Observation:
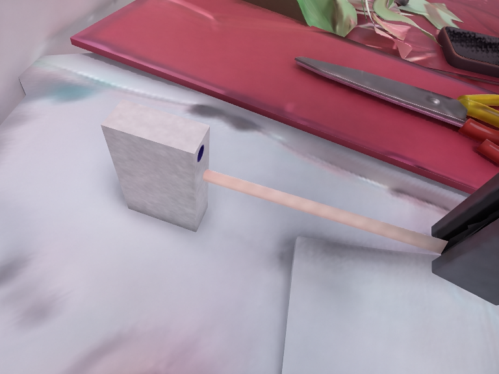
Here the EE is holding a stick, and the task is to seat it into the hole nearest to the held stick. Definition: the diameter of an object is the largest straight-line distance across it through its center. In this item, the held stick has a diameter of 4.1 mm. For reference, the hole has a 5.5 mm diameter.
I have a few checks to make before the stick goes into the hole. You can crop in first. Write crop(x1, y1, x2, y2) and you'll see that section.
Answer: crop(150, 80, 300, 230)
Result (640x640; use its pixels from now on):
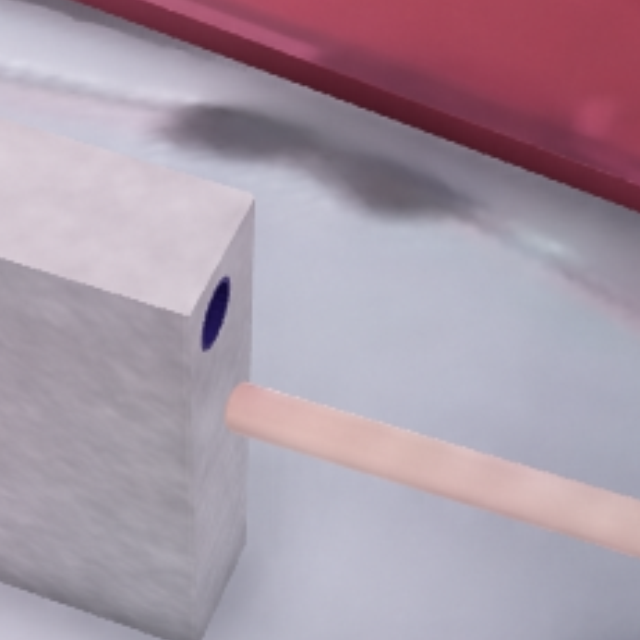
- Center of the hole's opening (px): (215, 313)
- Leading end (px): (233, 405)
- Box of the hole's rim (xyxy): [203, 282, 228, 344]
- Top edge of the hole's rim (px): (225, 282)
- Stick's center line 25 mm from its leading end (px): (531, 496)
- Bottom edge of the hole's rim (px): (206, 345)
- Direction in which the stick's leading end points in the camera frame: [-0.93, -0.28, 0.22]
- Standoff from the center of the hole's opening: 5.1 mm
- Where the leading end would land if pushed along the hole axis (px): (173, 386)
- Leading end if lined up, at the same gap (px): (273, 331)
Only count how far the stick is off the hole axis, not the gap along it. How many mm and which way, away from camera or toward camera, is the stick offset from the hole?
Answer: 6.2 mm toward the camera.
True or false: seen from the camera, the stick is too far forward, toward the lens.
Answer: True
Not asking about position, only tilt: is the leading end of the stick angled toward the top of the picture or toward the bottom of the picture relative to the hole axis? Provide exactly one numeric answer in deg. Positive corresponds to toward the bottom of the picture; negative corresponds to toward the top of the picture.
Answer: 0.8
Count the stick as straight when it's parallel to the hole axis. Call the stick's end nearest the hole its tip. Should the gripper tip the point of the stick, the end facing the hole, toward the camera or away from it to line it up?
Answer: Toward the camera
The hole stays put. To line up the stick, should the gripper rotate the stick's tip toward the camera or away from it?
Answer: Rotate the tip 8.1° toward the camera.
